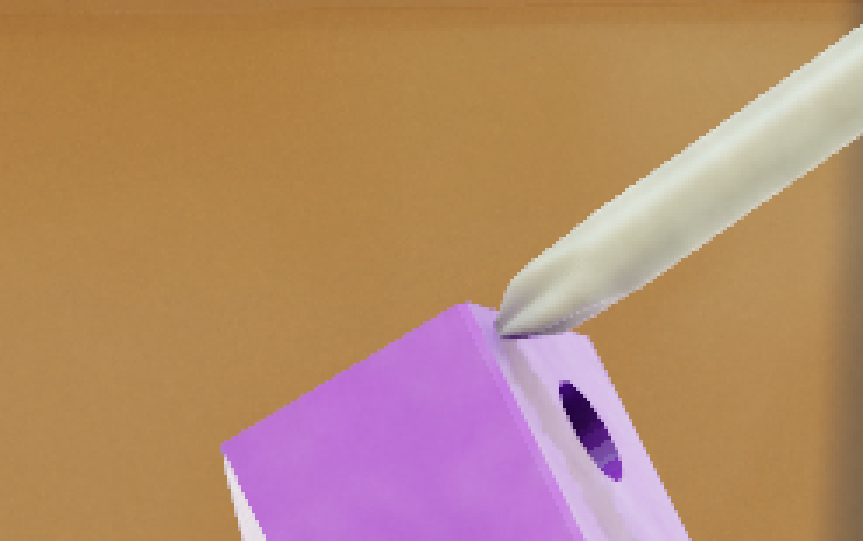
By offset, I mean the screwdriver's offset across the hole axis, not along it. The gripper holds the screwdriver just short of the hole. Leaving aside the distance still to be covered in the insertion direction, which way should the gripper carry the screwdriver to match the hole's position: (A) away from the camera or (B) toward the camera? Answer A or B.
A
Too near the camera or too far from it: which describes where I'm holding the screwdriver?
Too near the camera.
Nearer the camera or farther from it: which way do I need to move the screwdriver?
Farther from it.
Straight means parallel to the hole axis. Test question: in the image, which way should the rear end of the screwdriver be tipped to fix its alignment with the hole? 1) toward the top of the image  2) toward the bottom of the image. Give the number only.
2
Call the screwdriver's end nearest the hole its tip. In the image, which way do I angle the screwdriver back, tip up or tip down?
Tip up
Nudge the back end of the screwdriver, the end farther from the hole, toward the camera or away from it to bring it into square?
Away from it
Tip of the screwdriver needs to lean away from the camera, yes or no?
No
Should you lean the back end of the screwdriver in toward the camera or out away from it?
away
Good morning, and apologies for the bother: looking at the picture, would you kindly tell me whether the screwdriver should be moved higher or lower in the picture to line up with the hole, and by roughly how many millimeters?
Lower, by 9 mm
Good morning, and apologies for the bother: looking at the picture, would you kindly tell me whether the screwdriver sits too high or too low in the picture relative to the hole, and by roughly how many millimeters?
Too high, by 9 mm
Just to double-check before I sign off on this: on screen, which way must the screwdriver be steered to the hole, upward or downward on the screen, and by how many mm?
Downward, 9 mm
